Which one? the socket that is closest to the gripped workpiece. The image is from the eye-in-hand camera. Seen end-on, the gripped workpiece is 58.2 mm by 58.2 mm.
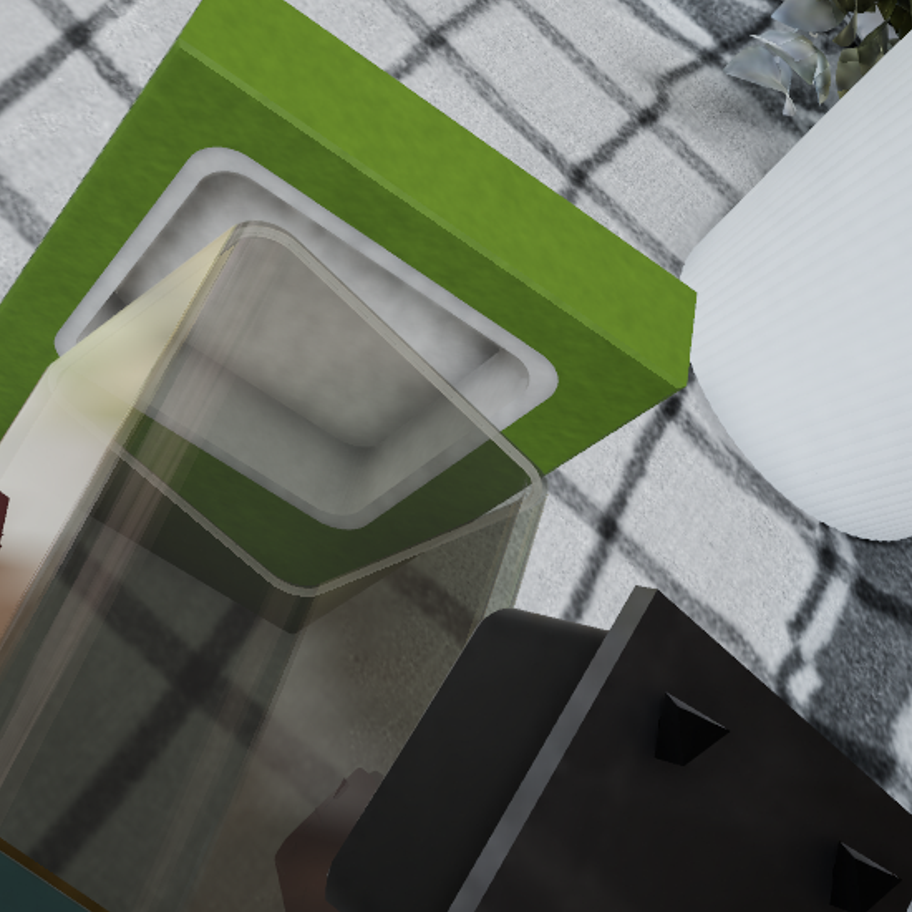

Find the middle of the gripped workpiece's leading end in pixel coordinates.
(283, 431)
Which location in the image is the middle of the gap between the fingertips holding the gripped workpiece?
(148, 683)
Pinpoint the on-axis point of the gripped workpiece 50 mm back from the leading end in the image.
(143, 729)
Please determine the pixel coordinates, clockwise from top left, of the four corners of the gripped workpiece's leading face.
(31, 378), (262, 202), (568, 491), (298, 602)
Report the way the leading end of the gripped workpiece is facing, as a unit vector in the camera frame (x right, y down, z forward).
[0.32, -0.63, 0.70]
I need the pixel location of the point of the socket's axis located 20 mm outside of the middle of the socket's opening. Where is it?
(249, 458)
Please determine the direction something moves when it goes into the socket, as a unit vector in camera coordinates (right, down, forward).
[0.29, -0.68, 0.67]
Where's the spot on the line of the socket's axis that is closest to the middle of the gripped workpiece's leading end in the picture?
(248, 462)
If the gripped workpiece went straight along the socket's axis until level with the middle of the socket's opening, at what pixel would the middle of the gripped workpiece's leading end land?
(322, 330)
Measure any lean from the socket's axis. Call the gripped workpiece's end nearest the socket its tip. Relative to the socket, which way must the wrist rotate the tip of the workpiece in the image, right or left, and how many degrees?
Left, 2.9 degrees
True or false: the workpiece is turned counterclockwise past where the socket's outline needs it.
False
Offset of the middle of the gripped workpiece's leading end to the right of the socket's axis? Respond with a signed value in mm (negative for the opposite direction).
3.1
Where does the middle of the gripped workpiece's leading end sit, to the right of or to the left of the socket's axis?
right
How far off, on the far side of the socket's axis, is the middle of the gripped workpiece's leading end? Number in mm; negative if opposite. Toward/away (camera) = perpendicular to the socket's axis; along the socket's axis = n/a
-10.6
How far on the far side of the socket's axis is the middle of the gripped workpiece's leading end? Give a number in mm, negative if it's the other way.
-10.6
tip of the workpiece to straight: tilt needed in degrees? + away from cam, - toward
-2.7°
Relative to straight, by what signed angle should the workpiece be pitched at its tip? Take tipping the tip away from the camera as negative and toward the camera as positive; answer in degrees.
+2.7°
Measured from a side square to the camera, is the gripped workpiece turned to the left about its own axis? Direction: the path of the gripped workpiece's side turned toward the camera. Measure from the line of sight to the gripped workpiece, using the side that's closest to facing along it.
no
